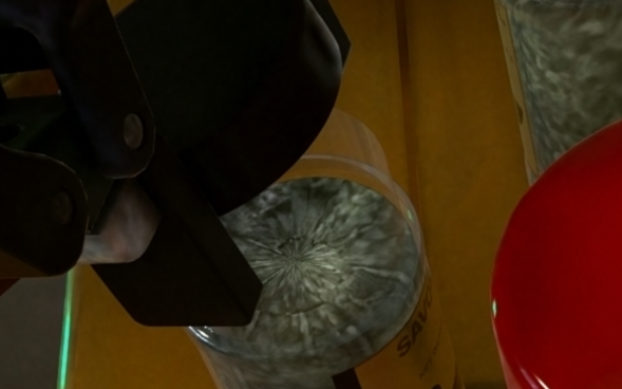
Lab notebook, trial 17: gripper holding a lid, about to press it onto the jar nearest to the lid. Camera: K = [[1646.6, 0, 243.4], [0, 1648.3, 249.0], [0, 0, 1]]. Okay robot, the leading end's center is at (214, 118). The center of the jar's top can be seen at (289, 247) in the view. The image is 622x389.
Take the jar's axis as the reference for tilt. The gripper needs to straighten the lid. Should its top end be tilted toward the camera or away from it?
toward

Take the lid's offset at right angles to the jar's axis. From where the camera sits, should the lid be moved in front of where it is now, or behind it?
in front

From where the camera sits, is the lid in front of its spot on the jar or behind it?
behind

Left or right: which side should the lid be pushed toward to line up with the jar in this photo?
right

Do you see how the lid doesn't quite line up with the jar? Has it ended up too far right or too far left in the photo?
It's ended up too far left.

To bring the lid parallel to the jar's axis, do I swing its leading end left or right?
left

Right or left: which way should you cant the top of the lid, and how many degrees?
Right, 12 degrees

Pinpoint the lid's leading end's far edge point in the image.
(188, 42)

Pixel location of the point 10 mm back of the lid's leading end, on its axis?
(181, 75)

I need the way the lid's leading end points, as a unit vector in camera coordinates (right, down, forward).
[0.48, 0.60, 0.63]

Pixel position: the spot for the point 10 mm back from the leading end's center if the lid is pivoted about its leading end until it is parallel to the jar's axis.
(196, 73)

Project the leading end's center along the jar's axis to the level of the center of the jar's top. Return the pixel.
(264, 243)

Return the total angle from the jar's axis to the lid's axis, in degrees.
14 deg
